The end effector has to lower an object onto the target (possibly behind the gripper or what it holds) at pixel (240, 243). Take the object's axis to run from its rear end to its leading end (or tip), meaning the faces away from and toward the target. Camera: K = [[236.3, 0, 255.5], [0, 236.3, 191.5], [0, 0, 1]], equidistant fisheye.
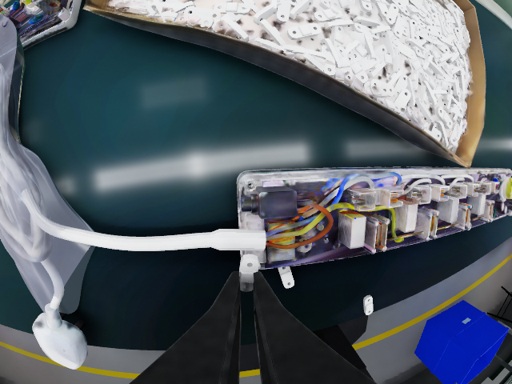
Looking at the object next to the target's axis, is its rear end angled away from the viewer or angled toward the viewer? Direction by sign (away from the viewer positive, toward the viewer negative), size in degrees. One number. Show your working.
If it were straight, the object would be seen about 28° from end-on
It's seen about 44° from end-on
Its rear end leans 44 - 28 = 16° away from the viewer, so its leading end points toward the viewer
Answer: 16
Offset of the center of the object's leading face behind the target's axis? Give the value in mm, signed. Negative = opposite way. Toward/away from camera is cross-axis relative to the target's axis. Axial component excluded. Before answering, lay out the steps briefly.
Leading end at (247, 271), target at (240, 243)
Gap along the axis ≈ 22.4 mm
Pushed straight on, it lands at (243, 252)
Its miss has a component of 9.7 px away from the viewer
Scale that way ≈ 1.72 px/mm
Offset = 9.7 / 1.72 = 5.6 mm
Answer: 5.6
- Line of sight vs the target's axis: 21°
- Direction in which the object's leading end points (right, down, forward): [-0.04, -0.42, 0.91]
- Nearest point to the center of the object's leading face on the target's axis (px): (243, 261)
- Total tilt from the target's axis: 17°
